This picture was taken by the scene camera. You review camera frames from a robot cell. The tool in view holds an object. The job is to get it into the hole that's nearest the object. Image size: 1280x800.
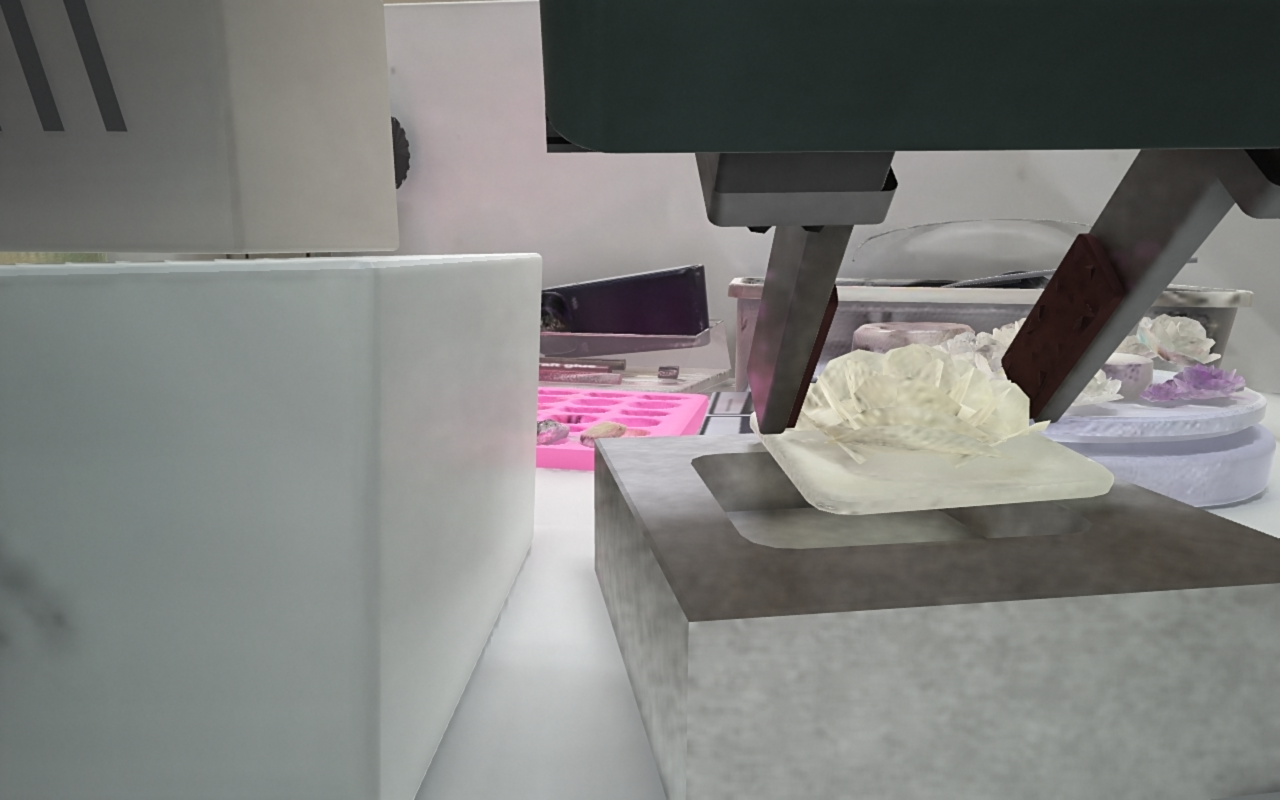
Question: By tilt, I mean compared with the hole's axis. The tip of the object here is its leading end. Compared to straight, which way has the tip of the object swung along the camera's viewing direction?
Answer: Away from the camera
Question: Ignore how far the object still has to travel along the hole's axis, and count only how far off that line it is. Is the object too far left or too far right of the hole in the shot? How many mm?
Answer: Right, 8.7 mm
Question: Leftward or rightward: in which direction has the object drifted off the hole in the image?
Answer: Rightward
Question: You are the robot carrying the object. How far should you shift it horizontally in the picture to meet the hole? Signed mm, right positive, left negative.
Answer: -8.7 mm
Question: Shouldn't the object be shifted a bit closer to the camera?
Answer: Yes
